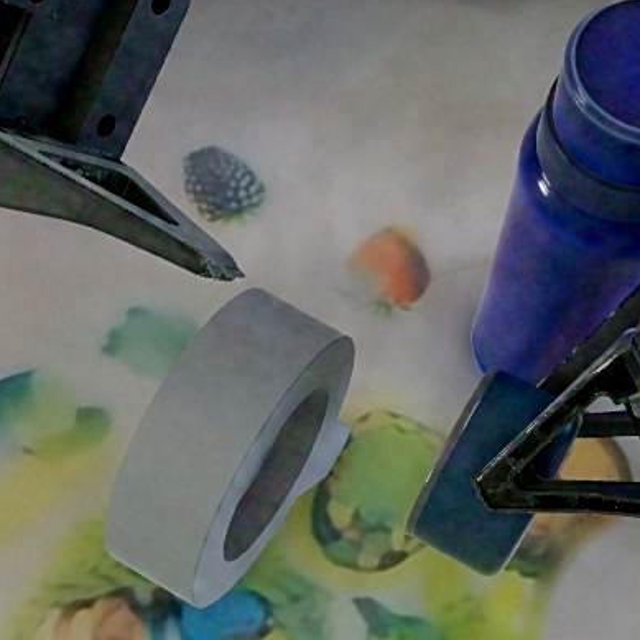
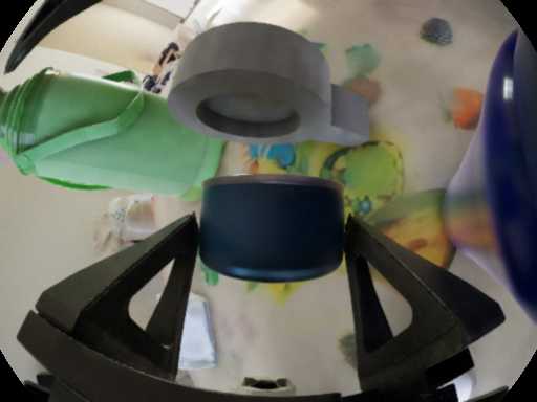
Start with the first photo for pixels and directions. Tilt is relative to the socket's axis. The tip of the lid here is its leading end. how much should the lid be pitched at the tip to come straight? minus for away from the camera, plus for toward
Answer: -3.1°
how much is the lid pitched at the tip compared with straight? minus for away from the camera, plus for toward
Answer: +3.1°
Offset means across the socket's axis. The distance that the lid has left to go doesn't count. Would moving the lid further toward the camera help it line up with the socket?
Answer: Yes
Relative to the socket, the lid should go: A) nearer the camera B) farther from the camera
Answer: A
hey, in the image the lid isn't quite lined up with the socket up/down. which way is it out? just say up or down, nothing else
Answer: up
